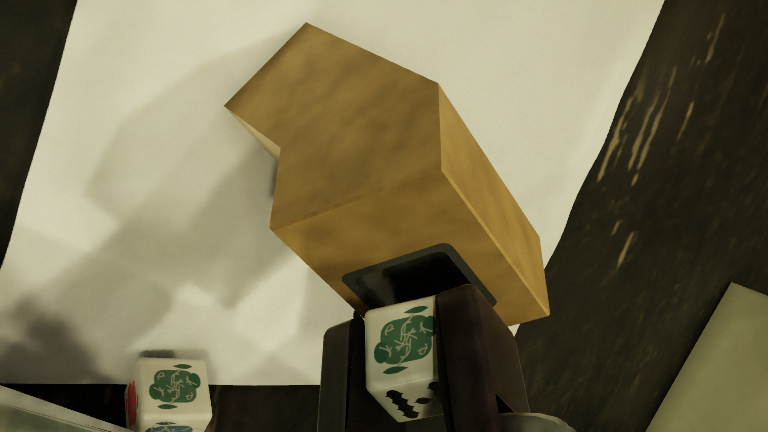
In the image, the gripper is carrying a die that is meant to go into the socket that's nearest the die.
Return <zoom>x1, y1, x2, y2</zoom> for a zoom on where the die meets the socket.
<zoom>280, 162, 550, 432</zoom>
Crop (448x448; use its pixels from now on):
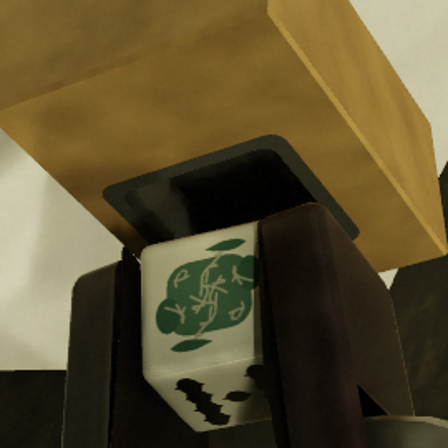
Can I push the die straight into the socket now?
No. Tilt the die's back end 3° to the left and 2° toward the viewer, pivoting on its leading end. Turn it 9° anticlockwise, as seen from its back end. Move the die 2 mm away from the viewer. Then push it straight in.
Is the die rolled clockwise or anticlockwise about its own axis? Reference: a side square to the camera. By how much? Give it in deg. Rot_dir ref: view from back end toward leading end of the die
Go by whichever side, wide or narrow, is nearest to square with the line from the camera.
16° anticlockwise
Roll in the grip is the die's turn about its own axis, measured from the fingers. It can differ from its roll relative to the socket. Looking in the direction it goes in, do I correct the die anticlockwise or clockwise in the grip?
anticlockwise
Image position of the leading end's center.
[229, 262]
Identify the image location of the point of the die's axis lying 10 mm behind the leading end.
[235, 343]
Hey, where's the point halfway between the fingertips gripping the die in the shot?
[234, 278]
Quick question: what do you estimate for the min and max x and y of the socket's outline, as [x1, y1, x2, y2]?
[118, 145, 343, 274]
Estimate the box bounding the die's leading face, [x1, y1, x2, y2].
[136, 211, 317, 307]
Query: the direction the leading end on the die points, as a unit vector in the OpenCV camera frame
[-0.04, -0.79, 0.61]
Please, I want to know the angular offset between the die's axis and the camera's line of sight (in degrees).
60
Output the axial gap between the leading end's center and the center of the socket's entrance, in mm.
8
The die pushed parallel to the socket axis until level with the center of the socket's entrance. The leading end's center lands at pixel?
[228, 203]
